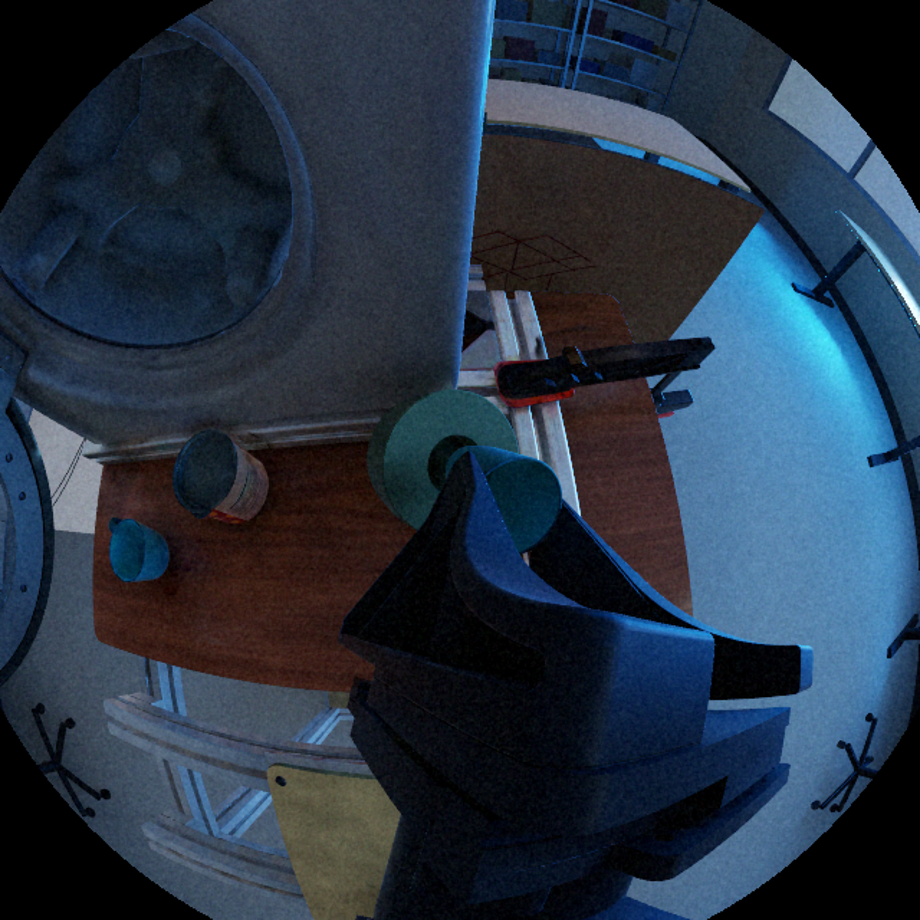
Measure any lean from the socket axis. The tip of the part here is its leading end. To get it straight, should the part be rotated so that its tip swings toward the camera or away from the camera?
Toward the camera
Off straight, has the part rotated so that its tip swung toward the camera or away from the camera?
Away from the camera
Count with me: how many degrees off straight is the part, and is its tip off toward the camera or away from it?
5 degrees, away from the camera.
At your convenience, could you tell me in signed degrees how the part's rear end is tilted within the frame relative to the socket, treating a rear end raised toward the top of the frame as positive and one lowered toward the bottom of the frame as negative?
-10°
